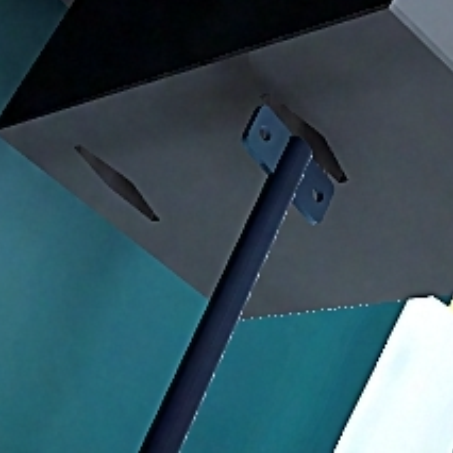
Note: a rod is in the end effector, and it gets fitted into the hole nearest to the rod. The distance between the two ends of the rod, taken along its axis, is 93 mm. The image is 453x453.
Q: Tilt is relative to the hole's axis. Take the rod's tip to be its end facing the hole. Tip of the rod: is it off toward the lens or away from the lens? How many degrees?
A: Away from the lens, 9°

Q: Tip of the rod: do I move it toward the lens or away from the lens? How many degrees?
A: Toward the lens, 9°

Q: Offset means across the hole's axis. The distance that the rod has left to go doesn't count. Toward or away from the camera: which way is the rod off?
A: Toward the camera

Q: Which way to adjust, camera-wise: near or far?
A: Far.

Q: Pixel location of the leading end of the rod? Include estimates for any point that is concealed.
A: (299, 145)

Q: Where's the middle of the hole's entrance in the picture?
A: (307, 138)

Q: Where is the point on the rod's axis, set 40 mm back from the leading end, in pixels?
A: (188, 387)

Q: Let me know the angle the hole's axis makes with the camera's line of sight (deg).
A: 61°

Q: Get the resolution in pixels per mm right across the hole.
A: 6.8

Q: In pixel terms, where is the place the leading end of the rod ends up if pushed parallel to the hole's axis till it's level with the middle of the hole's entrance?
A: (314, 114)
